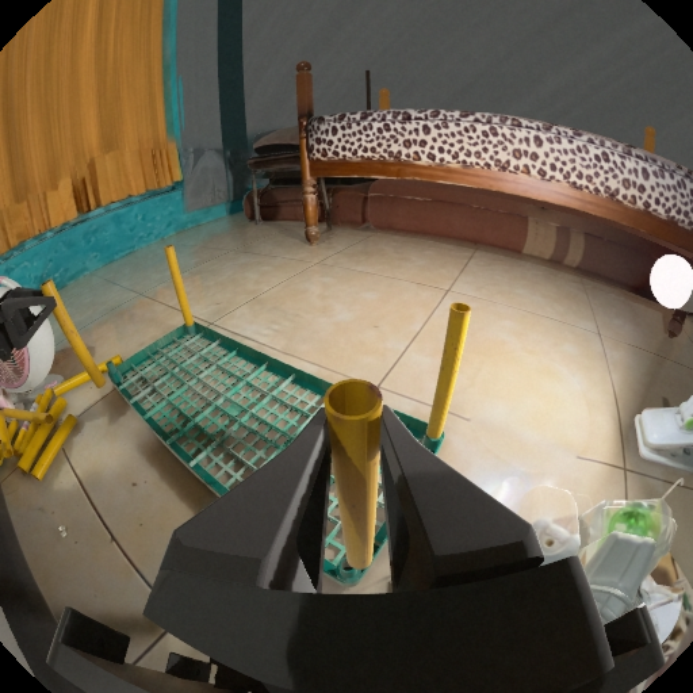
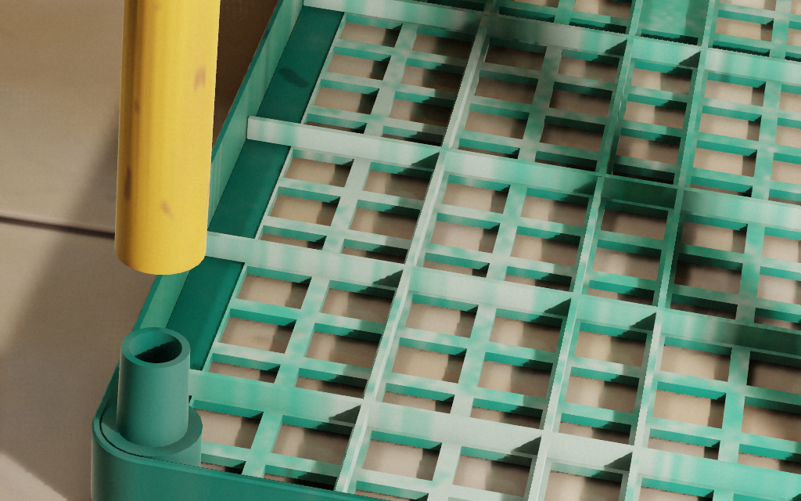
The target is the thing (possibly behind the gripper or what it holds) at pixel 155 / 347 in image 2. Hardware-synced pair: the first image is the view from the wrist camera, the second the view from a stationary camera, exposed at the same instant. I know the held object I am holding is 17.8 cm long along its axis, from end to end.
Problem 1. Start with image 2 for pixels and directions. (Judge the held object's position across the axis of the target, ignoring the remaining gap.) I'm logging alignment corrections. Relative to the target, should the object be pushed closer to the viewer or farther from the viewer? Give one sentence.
It should be pushed farther from the viewer.
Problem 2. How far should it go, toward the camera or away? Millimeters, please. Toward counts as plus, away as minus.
-10.6 mm
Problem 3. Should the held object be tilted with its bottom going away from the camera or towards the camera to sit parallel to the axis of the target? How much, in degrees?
away, 1°
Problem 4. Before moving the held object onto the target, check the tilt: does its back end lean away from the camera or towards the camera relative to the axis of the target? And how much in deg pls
away, 1°
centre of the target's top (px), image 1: (347, 564)
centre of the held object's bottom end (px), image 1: (359, 558)
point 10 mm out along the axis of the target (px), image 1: (347, 561)
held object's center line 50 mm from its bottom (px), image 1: (358, 537)
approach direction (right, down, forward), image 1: [0.03, 0.82, 0.57]
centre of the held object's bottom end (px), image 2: (160, 249)
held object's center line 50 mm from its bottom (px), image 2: (169, 45)
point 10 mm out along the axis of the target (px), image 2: (157, 311)
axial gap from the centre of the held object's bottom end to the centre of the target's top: 33.7 mm
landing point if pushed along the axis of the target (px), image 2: (154, 375)
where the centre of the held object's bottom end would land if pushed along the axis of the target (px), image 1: (359, 568)
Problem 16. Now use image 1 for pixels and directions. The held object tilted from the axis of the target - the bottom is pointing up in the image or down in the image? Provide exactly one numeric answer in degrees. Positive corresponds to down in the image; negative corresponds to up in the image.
0
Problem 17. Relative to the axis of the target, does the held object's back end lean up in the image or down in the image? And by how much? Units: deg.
0°
